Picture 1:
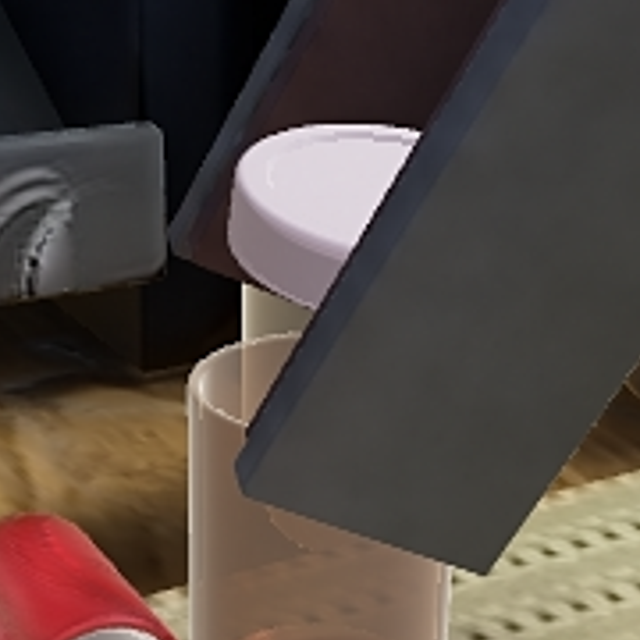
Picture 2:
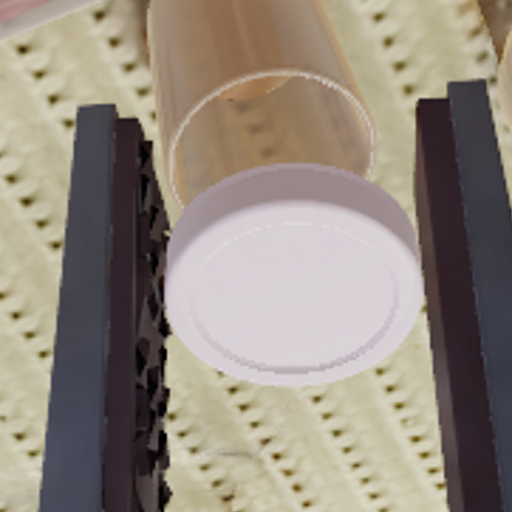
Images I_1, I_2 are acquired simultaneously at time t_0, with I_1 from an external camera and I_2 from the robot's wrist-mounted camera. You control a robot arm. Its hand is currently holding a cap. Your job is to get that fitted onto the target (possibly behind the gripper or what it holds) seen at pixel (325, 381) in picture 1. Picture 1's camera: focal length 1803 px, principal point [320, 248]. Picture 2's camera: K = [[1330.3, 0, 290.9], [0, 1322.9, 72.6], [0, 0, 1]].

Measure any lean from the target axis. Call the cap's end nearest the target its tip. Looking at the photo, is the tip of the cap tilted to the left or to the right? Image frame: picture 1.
To the left.
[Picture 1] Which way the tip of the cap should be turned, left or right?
It should be turned to the right.
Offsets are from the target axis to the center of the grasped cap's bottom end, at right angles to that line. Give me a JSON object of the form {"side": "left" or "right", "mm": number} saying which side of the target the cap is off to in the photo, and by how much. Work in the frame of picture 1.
{"side": "right", "mm": 4.0}
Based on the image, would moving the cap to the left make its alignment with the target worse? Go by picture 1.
No
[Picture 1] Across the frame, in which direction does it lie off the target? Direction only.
right
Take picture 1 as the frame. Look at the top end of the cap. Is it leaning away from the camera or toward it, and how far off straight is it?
Toward the camera, 8.0 degrees
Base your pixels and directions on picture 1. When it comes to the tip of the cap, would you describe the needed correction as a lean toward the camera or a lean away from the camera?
Toward
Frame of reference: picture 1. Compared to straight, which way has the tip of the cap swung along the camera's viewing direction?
Away from the camera
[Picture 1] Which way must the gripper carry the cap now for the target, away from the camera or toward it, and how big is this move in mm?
Toward the camera, 0.9 mm.
